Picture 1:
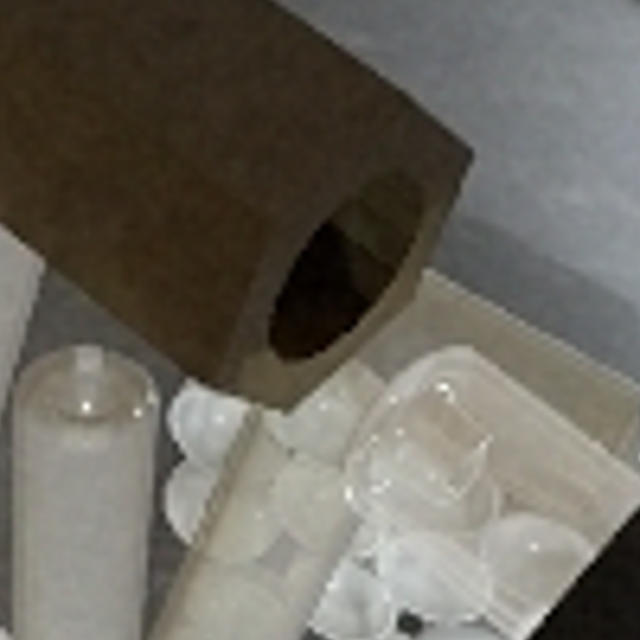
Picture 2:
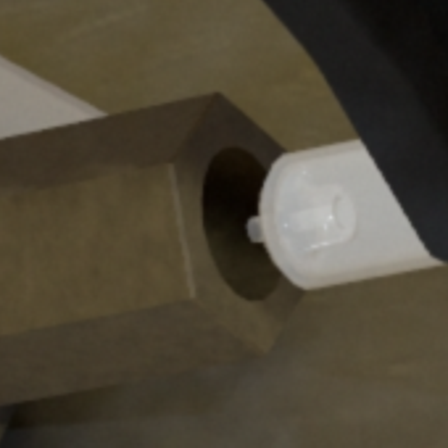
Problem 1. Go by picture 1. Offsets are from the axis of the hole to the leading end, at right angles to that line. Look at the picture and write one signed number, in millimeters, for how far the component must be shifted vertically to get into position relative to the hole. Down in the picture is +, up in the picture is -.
-6.5 mm

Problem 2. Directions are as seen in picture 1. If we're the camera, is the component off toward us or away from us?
away from us
